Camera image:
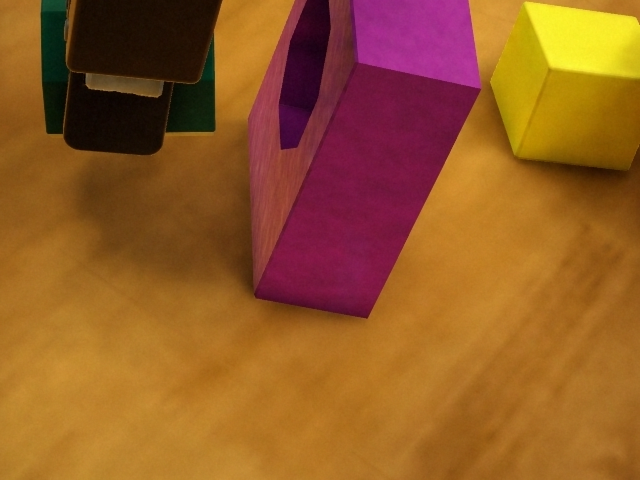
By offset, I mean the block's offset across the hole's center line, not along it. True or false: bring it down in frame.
False

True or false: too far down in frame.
True

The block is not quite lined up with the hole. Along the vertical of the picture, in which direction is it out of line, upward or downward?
Downward

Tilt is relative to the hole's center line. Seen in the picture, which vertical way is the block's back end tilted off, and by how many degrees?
Down, 13°

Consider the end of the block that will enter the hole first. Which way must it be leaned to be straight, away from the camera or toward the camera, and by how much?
Away from the camera, 10°
